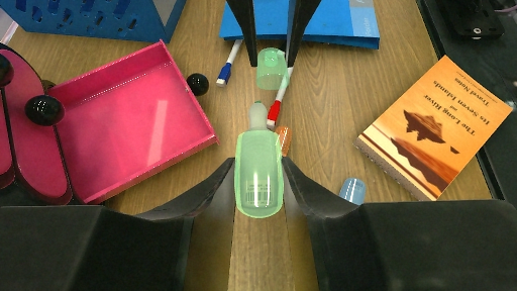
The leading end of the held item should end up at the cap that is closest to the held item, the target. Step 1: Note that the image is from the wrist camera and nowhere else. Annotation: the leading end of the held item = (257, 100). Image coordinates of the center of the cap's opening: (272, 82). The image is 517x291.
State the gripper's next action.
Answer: Move the held item 12 mm to the right and 2 mm further from the camera. Then slide it straight in.
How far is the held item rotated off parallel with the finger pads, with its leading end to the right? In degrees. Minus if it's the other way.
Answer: -0.4
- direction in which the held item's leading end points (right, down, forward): [-0.01, -0.79, 0.61]
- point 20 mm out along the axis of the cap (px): (274, 100)
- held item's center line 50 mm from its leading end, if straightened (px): (259, 161)
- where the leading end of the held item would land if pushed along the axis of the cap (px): (257, 80)
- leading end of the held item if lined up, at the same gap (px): (274, 102)
